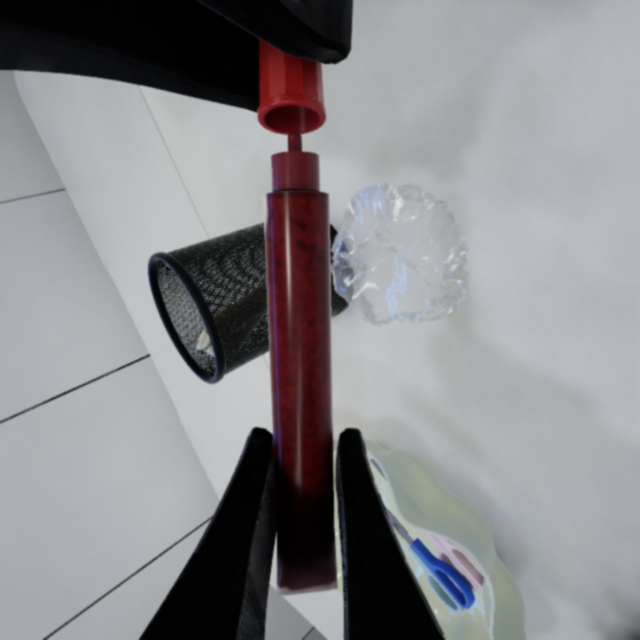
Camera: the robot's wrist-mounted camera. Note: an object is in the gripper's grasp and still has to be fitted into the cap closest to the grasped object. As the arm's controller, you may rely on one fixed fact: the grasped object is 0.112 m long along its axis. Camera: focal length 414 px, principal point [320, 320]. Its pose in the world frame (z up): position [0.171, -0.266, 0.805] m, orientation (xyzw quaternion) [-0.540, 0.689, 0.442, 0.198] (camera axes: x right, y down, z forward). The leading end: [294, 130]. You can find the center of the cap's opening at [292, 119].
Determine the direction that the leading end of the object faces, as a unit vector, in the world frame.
[0.95, -0.15, -0.28]
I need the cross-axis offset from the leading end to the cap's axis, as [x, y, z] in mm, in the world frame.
[0.2, 0.2, 0.4]
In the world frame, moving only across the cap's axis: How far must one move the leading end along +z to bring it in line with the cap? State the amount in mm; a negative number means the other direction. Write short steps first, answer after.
Move right ≈ -0.4 mm, along [-0.31, -0.53, -0.79]
Move to the far side ≈ -0.1 mm, along [-0.20, 0.85, -0.49]
z: -0.4 × -0.79 + -0.1 × -0.49 = 0.4 mm
Answer: 0.4
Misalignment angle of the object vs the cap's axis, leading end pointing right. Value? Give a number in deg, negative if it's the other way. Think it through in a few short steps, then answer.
Leading end at [294, 130]
50 mm back along its center line: [300, 358]
If it were straight, that would be at [303, 365]
The difference has a component of 1.9 px left
At about 4.5 px/mm, that's 1.9 / 4.5 = 0.4 mm
Its back end leans asin(0.4 / 50) = 0° that way
Answer: 0
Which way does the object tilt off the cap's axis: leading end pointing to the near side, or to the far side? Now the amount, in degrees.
near side, 10°
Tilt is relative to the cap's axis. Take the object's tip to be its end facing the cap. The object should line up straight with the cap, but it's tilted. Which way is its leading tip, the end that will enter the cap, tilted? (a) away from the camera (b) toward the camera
b
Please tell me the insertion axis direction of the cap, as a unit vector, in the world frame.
[0.93, 0.00, -0.37]
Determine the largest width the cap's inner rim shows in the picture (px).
56 px
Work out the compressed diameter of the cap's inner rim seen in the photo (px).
27 px
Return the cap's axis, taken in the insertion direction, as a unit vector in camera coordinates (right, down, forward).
[-0.04, -1.00, 0.01]
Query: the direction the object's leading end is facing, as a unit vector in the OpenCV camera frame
[-0.02, -0.99, -0.17]
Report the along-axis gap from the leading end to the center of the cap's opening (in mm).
2.3 mm
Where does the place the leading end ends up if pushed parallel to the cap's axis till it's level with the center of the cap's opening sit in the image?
[294, 119]
